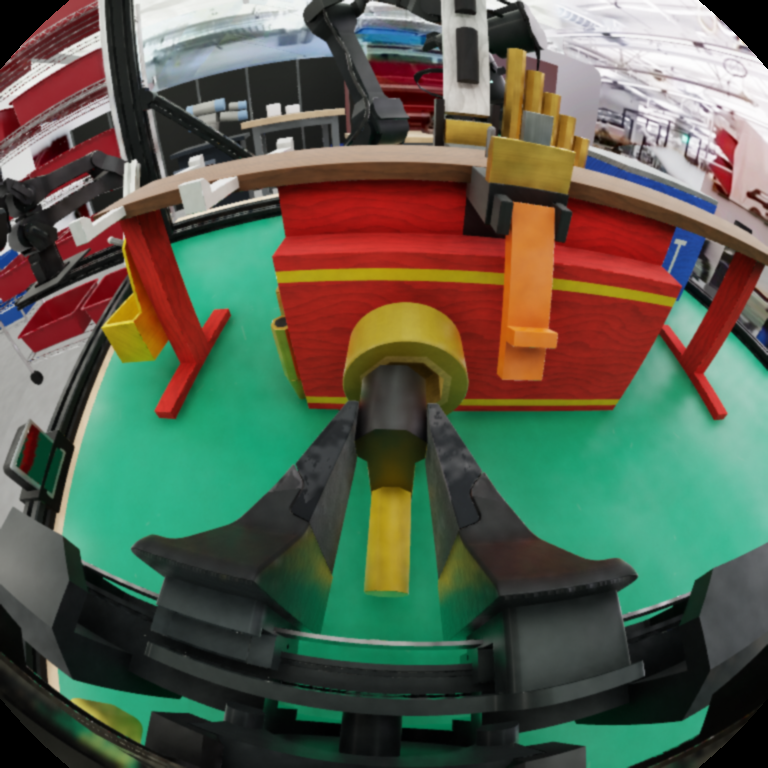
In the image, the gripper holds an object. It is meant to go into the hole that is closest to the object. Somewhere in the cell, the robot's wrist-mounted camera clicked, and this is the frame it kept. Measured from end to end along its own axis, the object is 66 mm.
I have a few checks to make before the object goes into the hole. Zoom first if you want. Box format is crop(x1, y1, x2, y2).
crop(240, 200, 600, 560)
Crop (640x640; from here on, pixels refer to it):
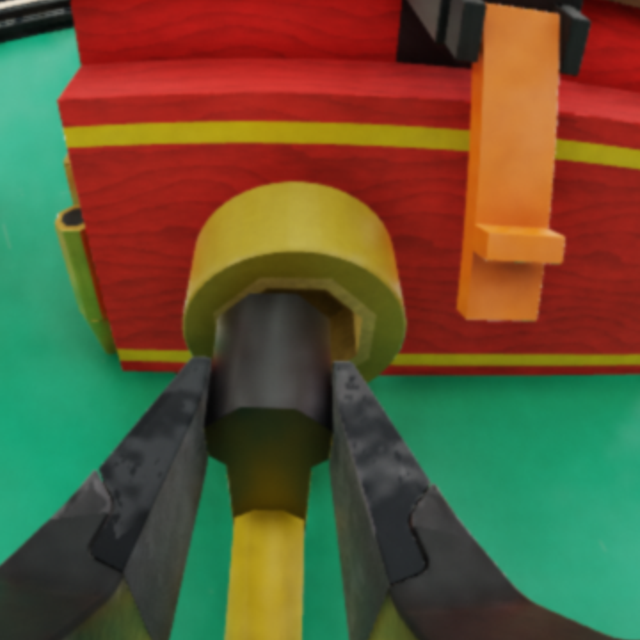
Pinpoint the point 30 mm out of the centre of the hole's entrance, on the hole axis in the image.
(294, 460)
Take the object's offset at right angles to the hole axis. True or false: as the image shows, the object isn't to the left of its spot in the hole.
False
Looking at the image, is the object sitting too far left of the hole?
Yes
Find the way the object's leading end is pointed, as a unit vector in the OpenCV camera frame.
[0.05, -0.72, 0.69]
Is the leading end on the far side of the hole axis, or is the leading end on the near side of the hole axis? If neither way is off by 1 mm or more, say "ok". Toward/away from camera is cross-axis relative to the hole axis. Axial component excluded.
near side
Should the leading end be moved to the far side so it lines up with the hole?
yes
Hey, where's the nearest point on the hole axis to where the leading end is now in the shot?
(294, 346)
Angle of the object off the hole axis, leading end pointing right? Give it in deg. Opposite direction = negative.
1
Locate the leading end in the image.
(273, 332)
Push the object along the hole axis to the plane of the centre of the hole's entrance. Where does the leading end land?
(274, 322)
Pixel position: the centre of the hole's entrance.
(294, 336)
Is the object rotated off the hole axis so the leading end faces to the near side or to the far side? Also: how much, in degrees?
0°
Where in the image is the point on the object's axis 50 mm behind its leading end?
(261, 568)
